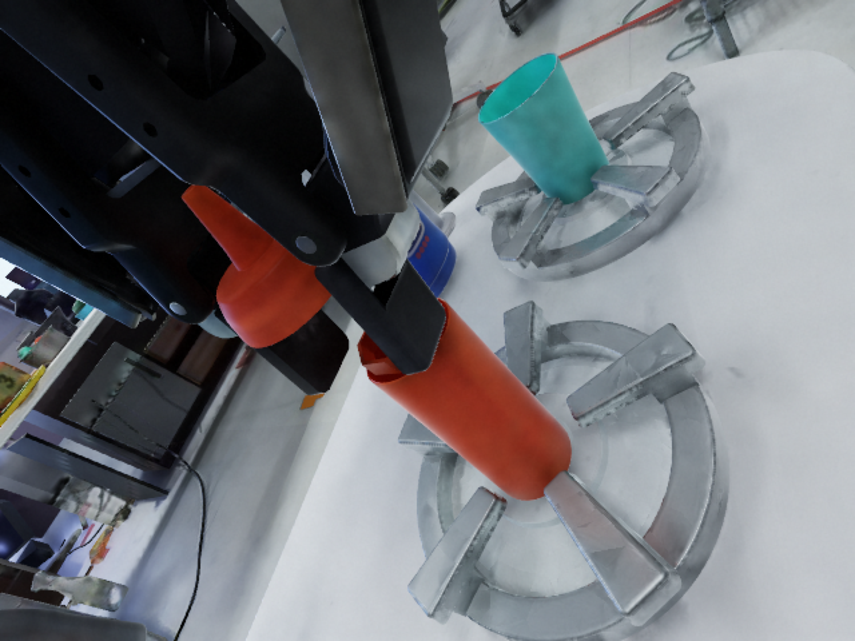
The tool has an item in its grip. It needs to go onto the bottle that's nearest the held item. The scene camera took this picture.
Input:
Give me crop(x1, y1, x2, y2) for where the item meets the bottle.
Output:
crop(120, 130, 520, 530)
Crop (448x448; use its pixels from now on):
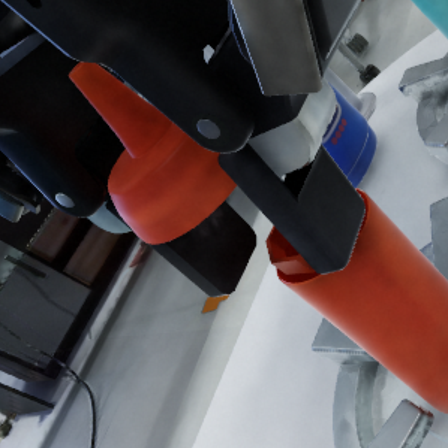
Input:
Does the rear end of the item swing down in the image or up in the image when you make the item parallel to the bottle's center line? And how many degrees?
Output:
3 degrees down
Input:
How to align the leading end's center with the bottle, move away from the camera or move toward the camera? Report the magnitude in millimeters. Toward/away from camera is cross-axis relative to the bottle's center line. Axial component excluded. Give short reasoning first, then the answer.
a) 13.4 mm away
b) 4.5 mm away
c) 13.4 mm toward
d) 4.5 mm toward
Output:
Leading end at (199, 179), bottle at (302, 219)
Gap along the axis ≈ 33.3 mm
Pushed straight on, it lands at (303, 257)
Its miss has a component of 24.6 px toward the camera
Scale that way ≈ 1.83 px/mm
Offset = 24.6 / 1.83 = 13.4 mm
Answer: a
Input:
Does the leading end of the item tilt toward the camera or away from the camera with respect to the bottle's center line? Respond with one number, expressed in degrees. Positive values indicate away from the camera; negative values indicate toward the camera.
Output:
+5
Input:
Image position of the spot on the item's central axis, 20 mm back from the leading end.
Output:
(125, 117)
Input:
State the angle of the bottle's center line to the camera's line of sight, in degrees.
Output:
62
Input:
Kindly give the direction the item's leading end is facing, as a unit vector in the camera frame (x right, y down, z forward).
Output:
[0.58, 0.58, 0.57]
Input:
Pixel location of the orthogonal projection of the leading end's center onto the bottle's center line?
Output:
(208, 143)
